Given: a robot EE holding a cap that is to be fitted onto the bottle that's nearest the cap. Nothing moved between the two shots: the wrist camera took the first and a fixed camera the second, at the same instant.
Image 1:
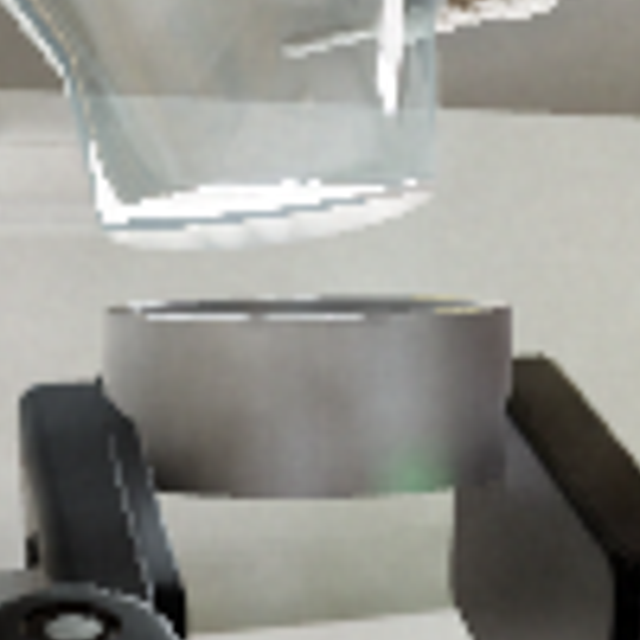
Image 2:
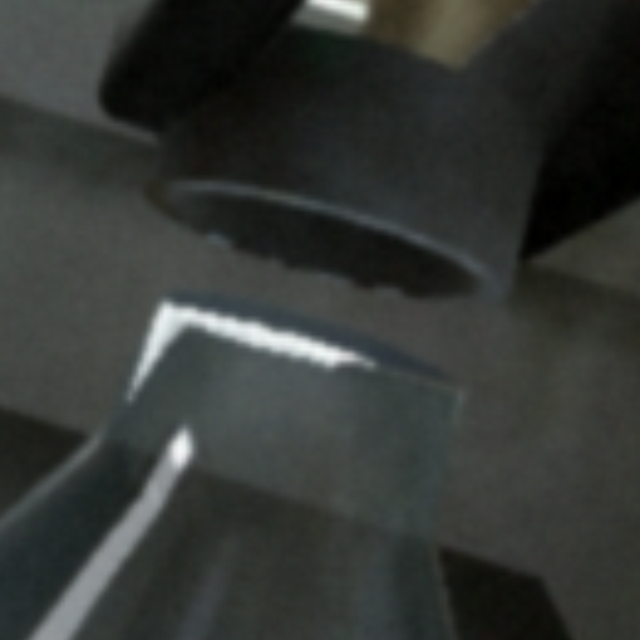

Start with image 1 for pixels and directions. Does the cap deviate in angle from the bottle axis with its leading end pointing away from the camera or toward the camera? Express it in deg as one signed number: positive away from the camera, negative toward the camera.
-14

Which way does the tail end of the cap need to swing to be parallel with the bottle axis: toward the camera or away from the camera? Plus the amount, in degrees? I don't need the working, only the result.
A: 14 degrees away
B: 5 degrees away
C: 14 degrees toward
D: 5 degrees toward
C

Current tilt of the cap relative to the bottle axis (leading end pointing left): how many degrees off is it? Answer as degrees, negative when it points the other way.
-7

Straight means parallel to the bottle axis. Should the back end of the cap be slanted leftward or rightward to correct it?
It should be slanted rightward.
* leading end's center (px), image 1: (306, 306)
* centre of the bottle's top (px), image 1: (270, 207)
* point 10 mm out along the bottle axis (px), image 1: (288, 341)
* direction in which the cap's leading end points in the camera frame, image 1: [-0.02, -1.00, 0.02]
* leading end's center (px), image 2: (325, 247)
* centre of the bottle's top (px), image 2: (313, 341)
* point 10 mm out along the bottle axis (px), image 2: (352, 224)
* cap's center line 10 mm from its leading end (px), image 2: (358, 132)
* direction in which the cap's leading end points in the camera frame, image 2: [-0.26, 0.94, -0.22]
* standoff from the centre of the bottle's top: 7.6 mm
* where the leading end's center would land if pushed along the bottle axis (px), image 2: (296, 337)
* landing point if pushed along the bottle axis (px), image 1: (292, 204)

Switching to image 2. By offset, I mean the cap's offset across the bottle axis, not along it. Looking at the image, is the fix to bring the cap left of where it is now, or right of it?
The fix is to bring it right.

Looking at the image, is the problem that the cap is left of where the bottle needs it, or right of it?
It's left of it.
